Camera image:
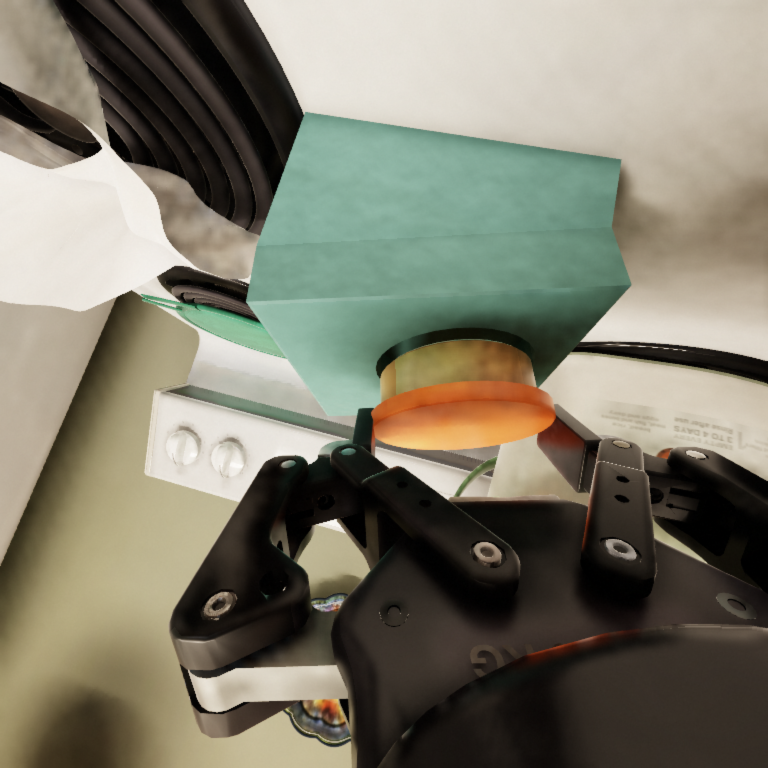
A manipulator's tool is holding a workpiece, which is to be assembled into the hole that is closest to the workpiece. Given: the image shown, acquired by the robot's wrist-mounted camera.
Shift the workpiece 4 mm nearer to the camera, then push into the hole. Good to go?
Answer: Yes. It's already straight, so go ahead.
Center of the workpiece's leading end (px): (453, 374)
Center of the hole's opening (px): (452, 369)
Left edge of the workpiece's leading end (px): (382, 381)
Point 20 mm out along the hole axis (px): (456, 410)
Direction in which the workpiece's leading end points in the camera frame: [-0.02, -0.92, 0.39]
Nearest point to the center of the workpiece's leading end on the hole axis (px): (452, 371)
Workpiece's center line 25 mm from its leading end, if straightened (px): (457, 425)
